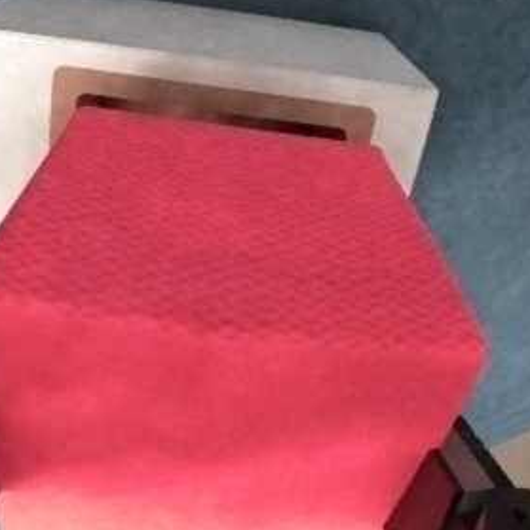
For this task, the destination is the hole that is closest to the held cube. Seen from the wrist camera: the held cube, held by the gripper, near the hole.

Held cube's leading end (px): (211, 253)
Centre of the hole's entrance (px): (196, 229)
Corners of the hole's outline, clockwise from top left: (75, 91), (350, 128), (295, 334), (67, 307)
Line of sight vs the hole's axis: 33°
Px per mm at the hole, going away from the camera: 3.0
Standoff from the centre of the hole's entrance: 20.0 mm
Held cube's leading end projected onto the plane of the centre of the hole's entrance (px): (211, 212)
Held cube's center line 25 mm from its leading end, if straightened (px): (210, 320)
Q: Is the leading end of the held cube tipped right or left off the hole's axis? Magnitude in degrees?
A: 1° right
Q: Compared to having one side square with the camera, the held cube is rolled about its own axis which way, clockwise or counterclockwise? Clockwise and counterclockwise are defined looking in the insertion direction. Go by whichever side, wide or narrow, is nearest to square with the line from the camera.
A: Clockwise
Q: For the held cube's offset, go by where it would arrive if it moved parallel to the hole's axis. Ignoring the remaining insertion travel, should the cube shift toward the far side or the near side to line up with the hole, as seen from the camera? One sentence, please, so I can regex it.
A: It should shift toward the far side.
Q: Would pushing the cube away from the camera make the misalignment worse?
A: No
